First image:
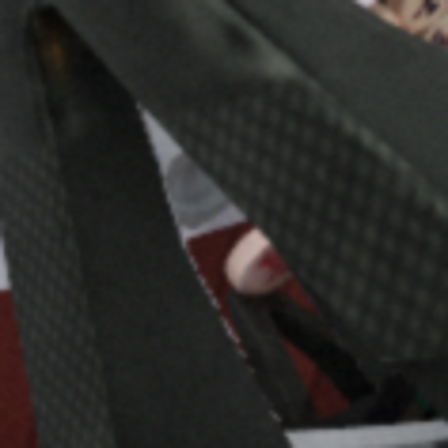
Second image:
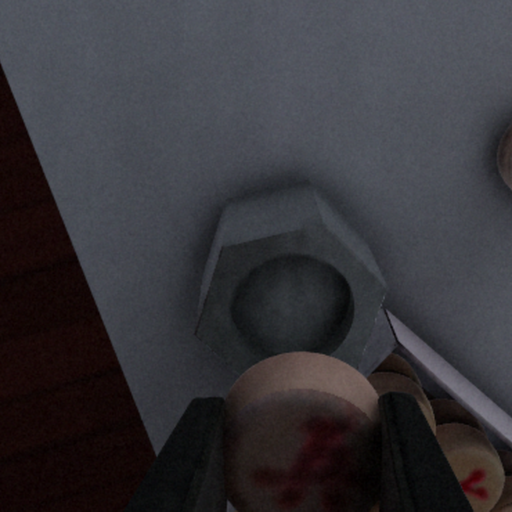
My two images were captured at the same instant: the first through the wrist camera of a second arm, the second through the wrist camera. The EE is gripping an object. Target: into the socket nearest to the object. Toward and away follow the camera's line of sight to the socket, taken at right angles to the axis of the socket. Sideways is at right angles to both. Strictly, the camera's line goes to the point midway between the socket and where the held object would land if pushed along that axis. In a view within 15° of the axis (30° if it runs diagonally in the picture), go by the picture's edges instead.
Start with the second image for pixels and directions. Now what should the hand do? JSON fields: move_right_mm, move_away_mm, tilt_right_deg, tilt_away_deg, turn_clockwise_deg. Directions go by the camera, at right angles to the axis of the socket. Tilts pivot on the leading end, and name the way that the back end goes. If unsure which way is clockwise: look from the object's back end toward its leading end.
{"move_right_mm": 0.8, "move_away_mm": 6.3, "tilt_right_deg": 6, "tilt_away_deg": 1, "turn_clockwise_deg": 0}

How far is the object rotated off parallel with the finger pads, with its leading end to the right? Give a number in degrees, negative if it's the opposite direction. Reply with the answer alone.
0
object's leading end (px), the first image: (260, 247)
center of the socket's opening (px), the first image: (210, 176)
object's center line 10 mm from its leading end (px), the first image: (275, 267)
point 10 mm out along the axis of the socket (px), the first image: (225, 191)
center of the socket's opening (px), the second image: (291, 312)
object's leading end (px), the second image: (302, 419)
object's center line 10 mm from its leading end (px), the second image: (301, 468)
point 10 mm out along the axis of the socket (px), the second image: (295, 336)
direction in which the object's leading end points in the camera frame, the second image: [0.03, -0.20, 0.98]
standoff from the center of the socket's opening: 43 mm
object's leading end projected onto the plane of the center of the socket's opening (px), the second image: (285, 288)
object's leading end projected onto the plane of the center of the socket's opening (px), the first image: (195, 181)

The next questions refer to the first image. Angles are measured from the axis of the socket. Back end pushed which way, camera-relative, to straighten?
Toward the camera.

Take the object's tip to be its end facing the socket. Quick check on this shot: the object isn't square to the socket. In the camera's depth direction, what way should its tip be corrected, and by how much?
Away from the camera, 3°
